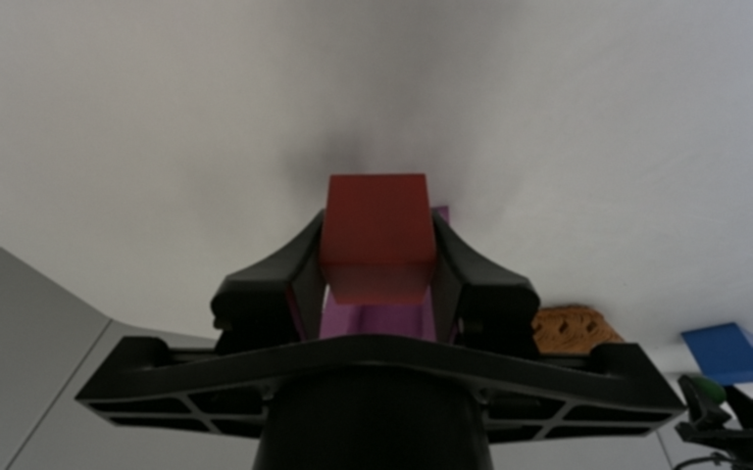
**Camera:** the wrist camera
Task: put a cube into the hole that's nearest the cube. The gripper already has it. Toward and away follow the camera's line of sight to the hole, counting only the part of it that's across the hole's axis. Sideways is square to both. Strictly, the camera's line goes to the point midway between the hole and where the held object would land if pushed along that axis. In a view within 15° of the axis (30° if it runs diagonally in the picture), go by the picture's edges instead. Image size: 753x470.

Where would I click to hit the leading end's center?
(379, 264)
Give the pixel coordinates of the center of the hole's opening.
(386, 300)
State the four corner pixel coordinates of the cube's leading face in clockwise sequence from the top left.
(341, 229), (416, 229), (423, 305), (335, 305)
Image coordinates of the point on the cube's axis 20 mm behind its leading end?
(378, 246)
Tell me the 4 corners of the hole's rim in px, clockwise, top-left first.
(357, 269), (423, 266), (422, 340), (345, 338)
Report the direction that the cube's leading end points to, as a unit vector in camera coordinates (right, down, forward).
[0.02, 0.55, 0.84]
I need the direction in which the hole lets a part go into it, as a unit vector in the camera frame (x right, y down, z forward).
[0.25, 0.62, 0.74]
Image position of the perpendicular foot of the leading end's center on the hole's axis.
(372, 273)
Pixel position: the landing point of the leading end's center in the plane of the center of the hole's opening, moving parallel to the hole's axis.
(391, 292)
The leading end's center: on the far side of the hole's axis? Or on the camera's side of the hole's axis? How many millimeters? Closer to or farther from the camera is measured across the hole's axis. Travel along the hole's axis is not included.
4.0 mm to the far side
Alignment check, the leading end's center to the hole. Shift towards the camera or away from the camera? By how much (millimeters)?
4.0 mm towards
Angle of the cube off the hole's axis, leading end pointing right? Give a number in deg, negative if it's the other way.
-10
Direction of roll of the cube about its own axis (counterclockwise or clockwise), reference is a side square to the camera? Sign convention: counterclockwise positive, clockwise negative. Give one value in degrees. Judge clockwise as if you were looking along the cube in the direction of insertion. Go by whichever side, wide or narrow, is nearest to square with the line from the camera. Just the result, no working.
-1
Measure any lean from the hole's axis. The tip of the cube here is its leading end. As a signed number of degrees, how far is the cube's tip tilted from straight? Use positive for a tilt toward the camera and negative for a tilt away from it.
-11°
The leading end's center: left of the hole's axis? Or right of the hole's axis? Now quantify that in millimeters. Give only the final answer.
5.7 mm right
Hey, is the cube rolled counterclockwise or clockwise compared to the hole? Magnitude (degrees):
5° counterclockwise
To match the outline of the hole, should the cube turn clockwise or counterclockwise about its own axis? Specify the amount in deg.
5° clockwise
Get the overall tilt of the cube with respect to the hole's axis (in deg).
15
